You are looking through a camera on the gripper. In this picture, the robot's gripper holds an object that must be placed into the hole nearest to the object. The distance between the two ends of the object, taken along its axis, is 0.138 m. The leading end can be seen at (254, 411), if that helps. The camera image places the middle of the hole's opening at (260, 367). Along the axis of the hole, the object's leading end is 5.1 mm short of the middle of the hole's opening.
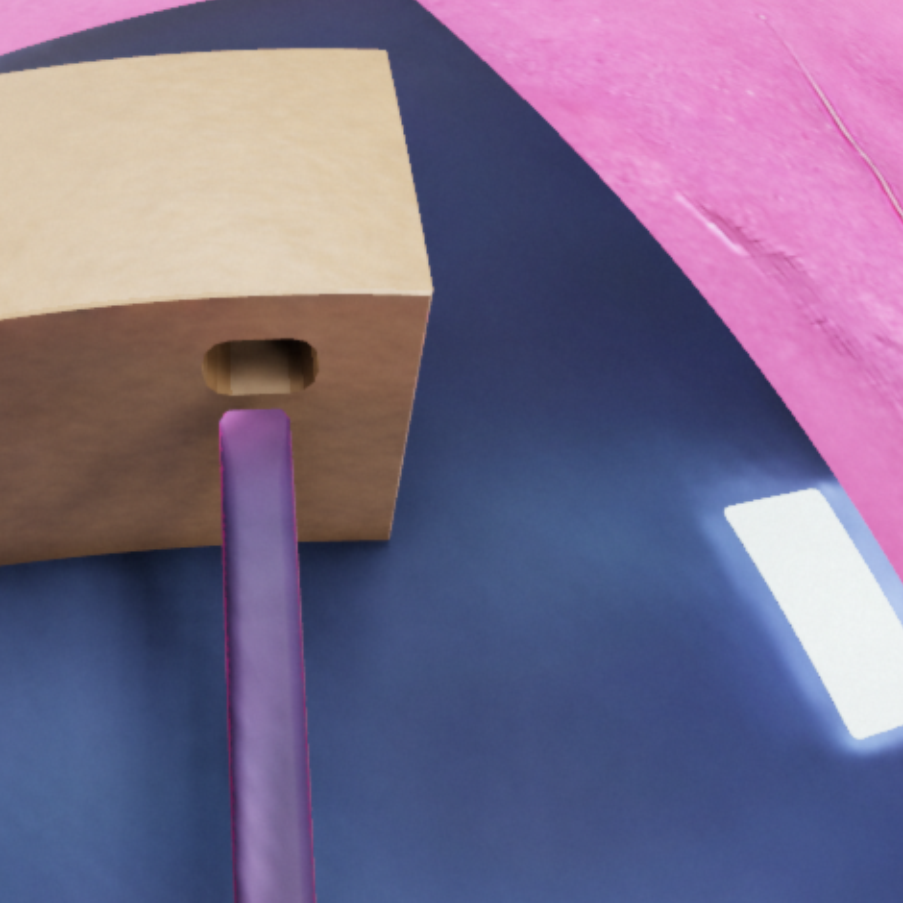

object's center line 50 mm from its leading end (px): (273, 852)
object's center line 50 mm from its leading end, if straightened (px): (275, 847)
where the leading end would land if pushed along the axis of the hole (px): (252, 378)
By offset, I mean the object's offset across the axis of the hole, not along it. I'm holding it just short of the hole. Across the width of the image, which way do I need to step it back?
To the right.
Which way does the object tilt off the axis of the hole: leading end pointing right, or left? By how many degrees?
right, 0.3°
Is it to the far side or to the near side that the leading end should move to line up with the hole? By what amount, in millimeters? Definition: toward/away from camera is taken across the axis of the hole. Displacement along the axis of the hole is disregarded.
near side, 1.8 mm
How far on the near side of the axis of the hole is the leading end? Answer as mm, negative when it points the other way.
-1.8
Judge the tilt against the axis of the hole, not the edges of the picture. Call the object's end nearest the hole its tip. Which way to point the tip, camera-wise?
Away from the camera.
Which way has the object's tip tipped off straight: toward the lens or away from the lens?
Toward the lens, by 1.8°.
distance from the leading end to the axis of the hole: 2.0 mm
